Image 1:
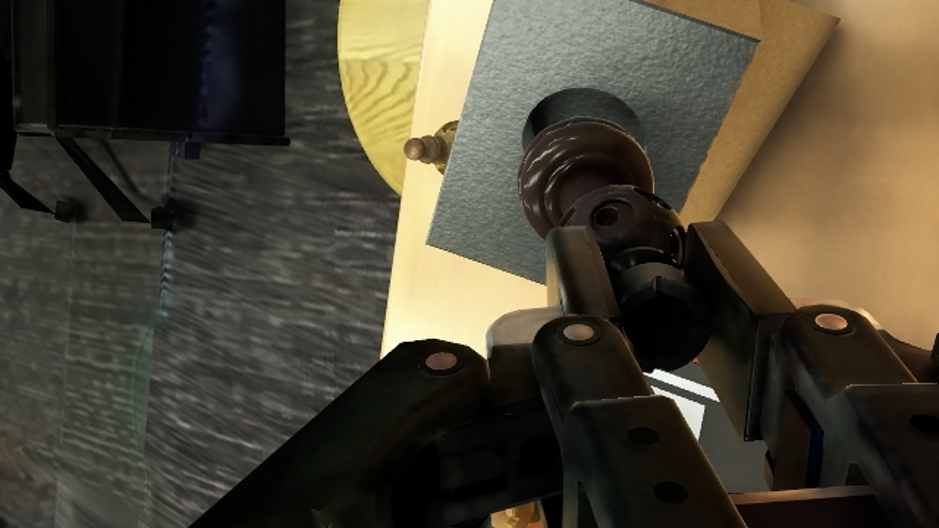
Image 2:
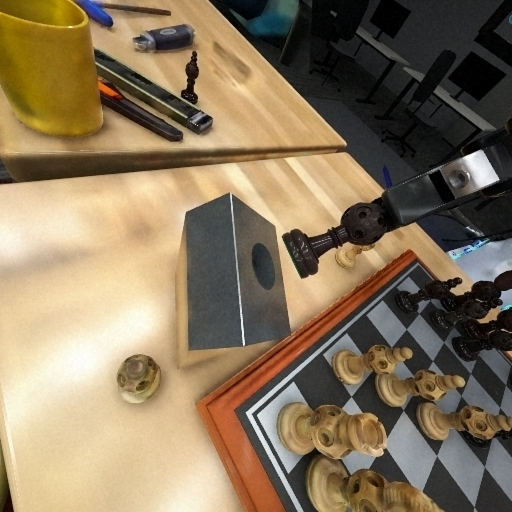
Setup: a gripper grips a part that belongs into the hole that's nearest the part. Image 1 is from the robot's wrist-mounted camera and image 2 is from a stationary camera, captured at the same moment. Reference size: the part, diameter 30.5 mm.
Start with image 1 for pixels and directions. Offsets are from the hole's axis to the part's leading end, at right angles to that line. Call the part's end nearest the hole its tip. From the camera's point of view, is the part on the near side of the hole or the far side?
The near side.
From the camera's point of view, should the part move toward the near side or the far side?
Toward the far side.
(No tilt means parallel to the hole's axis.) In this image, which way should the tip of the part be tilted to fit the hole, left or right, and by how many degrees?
Right, 14 degrees
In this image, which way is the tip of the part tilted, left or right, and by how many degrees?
Left, 14 degrees
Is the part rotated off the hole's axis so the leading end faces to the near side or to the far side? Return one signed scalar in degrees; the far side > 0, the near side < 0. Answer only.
+14
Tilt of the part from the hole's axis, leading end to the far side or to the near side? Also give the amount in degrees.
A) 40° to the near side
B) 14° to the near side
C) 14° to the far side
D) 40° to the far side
C
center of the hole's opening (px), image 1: (583, 145)
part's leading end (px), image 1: (580, 177)
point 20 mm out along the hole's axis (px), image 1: (572, 184)
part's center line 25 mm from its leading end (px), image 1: (599, 214)
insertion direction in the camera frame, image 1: [0.22, -0.55, 0.81]
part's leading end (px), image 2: (291, 257)
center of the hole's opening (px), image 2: (264, 265)
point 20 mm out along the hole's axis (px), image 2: (293, 258)
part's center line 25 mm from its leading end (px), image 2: (329, 239)
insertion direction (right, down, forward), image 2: [-0.86, 0.24, 0.45]
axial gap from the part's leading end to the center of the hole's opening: 19 mm
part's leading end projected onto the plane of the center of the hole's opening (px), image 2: (264, 263)
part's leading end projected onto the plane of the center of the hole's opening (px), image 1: (589, 141)
